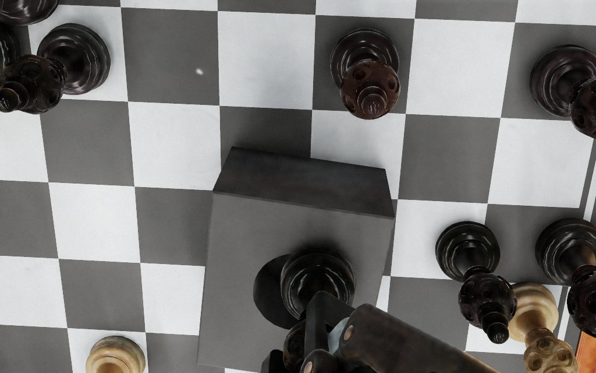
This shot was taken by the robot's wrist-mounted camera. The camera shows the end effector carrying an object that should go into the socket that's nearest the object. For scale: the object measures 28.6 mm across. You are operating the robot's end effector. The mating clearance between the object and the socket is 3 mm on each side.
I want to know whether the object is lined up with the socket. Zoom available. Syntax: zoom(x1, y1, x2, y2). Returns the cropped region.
zoom(240, 163, 450, 373)
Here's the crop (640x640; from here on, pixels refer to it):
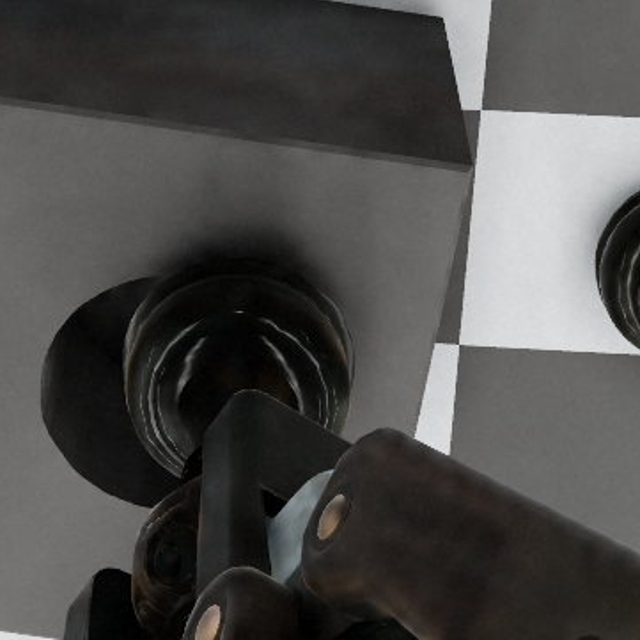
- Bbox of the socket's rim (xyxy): [40, 275, 311, 511]

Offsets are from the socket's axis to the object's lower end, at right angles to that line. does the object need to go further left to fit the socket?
yes

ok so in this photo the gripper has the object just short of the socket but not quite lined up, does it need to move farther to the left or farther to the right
farther to the left

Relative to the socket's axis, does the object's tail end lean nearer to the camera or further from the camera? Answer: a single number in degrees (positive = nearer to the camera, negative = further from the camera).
0

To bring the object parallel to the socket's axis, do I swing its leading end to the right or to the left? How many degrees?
0°
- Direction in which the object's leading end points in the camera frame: [0.06, -0.38, 0.92]
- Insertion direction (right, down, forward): [0.05, -0.38, 0.92]
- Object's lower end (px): (239, 358)
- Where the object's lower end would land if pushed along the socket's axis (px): (240, 343)
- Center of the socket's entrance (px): (176, 396)
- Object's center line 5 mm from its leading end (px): (238, 379)

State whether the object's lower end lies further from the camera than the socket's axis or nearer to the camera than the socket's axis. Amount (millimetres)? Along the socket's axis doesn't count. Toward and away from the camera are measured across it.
Nearer, 8.5 mm
